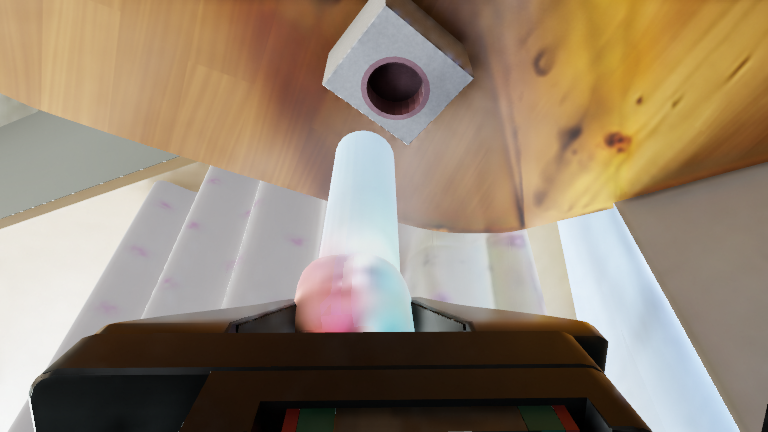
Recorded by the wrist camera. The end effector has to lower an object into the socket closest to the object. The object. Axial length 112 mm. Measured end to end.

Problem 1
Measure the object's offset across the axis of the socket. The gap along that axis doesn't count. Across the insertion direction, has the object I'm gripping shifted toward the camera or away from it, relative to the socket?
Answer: It has shifted away from the camera.
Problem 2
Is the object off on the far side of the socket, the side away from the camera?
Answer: Yes
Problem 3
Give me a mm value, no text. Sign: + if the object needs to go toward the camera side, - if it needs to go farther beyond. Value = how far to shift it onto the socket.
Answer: 15.3
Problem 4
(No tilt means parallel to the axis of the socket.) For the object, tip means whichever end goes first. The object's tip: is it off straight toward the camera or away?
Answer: Away, by 6°.
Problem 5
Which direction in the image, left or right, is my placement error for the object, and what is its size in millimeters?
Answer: Left, 12.5 mm
